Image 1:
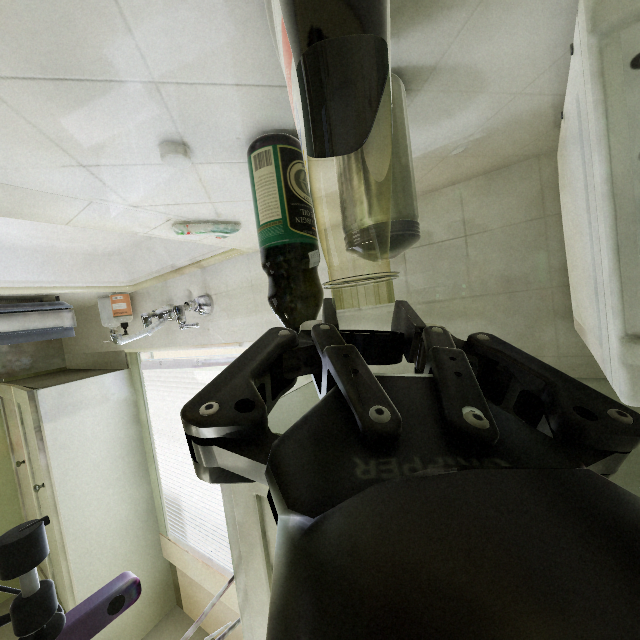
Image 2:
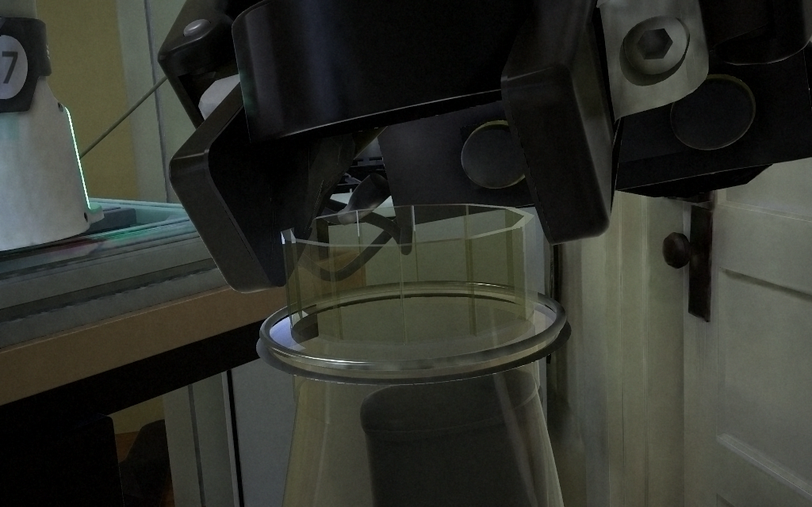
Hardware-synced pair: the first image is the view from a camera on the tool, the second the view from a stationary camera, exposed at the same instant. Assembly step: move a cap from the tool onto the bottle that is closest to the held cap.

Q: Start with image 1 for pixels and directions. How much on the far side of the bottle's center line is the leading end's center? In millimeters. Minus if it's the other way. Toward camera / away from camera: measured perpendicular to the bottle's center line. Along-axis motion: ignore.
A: 0.1

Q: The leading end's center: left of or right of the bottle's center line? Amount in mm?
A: 0.3 mm right

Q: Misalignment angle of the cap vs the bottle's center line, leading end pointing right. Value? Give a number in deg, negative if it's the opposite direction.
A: 9

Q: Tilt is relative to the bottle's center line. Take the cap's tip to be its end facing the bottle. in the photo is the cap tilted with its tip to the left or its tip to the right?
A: right

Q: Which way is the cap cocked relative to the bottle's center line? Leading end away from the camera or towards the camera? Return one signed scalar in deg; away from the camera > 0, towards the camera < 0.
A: 3
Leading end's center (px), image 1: [367, 331]
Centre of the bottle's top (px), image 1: [363, 306]
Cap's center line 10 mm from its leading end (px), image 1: [366, 348]
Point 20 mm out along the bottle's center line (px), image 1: [368, 341]
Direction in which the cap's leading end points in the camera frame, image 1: [0.03, -1.00, -0.02]
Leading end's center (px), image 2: [402, 117]
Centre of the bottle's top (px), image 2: [406, 221]
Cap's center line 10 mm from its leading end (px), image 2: [386, 43]
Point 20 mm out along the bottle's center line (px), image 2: [397, 73]
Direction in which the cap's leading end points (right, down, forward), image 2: [0.21, 0.97, 0.11]
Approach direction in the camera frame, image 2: [0.06, 0.98, 0.19]
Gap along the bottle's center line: 14.2 mm
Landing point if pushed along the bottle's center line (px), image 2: [408, 221]
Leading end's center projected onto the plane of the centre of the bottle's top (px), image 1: [363, 306]

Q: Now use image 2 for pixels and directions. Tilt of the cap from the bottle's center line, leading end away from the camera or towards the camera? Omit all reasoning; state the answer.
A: Towards

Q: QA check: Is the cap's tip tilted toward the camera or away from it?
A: The tip is tilted 5° toward the camera.
